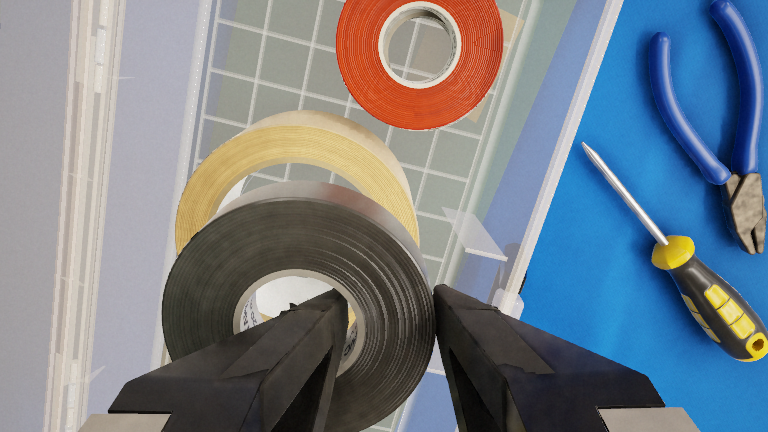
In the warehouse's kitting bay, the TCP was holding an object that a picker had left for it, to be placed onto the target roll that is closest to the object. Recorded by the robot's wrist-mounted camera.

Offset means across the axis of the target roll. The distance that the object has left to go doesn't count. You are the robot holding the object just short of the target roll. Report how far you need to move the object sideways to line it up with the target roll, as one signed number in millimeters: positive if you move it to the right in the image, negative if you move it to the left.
-9.7 mm
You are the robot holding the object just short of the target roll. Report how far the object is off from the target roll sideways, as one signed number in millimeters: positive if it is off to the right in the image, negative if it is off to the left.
+9.7 mm
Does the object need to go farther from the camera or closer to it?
Farther from the camera, by 15.7 mm.
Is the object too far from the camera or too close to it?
Too close to the camera, by 15.7 mm.
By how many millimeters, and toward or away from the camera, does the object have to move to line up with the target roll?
15.7 mm away from the camera.
